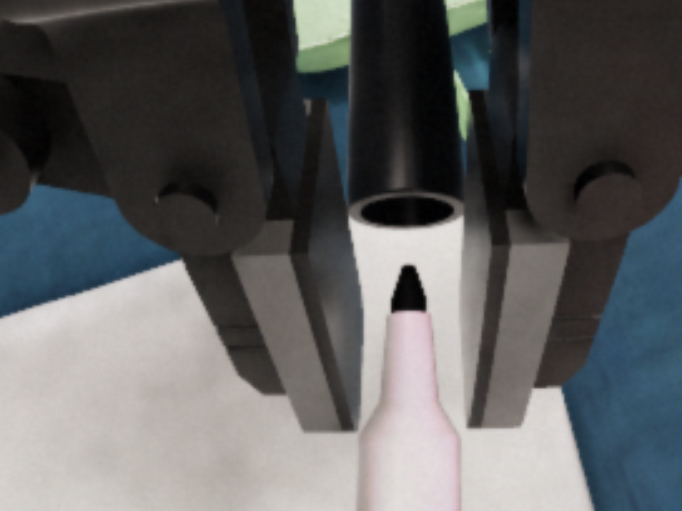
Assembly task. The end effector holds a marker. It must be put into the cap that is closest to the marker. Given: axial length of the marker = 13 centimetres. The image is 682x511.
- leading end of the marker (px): [408, 265]
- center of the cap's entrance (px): [406, 212]
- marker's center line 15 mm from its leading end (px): [409, 393]
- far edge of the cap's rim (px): [407, 226]
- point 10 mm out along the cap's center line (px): [408, 287]
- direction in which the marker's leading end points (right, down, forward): [0.02, -0.96, 0.28]
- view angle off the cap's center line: 71°
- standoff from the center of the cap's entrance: 9 mm
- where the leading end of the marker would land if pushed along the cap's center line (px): [406, 196]
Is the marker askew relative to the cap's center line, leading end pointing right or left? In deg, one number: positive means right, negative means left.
+1
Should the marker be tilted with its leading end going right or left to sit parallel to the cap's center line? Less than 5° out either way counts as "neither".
neither
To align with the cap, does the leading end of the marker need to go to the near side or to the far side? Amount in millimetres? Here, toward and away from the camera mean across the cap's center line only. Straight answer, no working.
6 mm to the far side
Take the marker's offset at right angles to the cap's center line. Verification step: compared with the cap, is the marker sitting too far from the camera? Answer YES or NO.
NO
